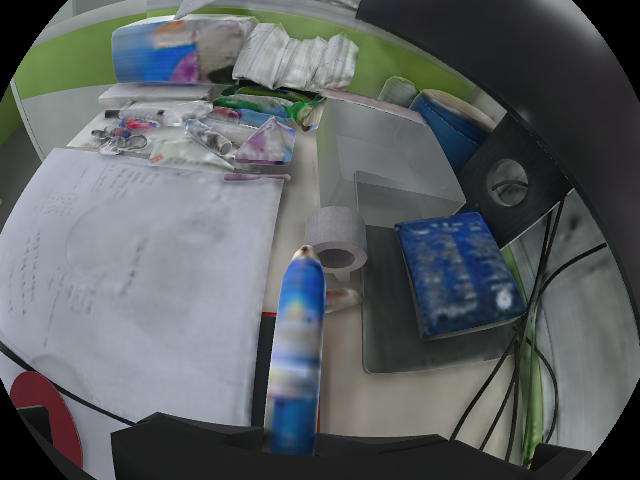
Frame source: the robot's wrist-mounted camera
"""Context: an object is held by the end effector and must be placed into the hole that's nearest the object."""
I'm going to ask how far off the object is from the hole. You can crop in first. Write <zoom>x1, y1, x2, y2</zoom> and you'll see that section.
<zoom>190, 170, 400, 380</zoom>
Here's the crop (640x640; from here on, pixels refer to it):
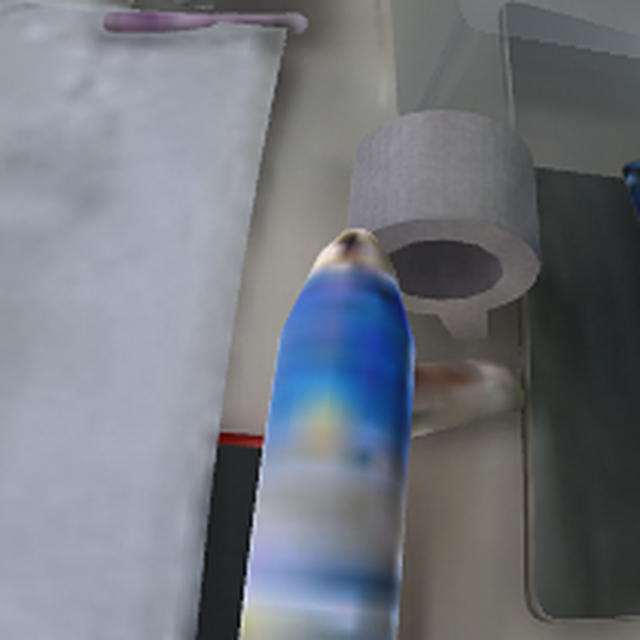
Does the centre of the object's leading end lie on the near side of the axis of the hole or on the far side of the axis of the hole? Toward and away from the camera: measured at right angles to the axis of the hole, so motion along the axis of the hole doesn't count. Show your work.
Leading end at (358, 236), hole at (441, 272)
Gap along the axis ≈ 0.8 mm
Pushed straight in, it lands at (358, 233)
Its miss has a component of 34.6 px to the near side
Scale that way ≈ 2.58 px/mm
Offset = 34.6 / 2.58 = 13.4 mm
Answer: near side
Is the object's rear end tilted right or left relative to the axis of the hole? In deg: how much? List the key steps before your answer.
Leading end at (358, 236)
50 mm back along its center line: (330, 498)
If it were straight, that would be at (335, 499)
The difference has a component of 5.1 px left
At about 6.21 px/mm, that's 5.1 / 6.21 = 0.8 mm
Its rear end leans asin(0.8 / 50) = 1° that way, so its leading end points right
Answer: 1° left
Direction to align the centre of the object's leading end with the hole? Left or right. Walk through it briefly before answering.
Leading end at (358, 236), hole at (441, 272)
Gap along the axis ≈ 0.8 mm
Pushed straight in, it lands at (358, 233)
Its miss has a component of 85.2 px left
Scale that way ≈ 5.04 px/mm
Offset = 85.2 / 5.04 = 16.9 mm
Answer: right
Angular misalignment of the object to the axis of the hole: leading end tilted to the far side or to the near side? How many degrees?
0°
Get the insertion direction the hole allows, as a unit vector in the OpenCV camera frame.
[0.05, -0.83, 0.56]
